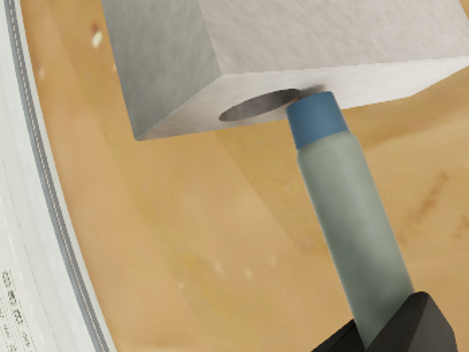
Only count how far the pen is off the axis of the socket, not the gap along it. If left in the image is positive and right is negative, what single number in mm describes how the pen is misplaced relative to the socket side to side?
-9.9 mm

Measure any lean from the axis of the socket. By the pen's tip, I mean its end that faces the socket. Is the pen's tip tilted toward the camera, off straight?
No.

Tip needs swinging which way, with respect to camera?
Toward the camera.
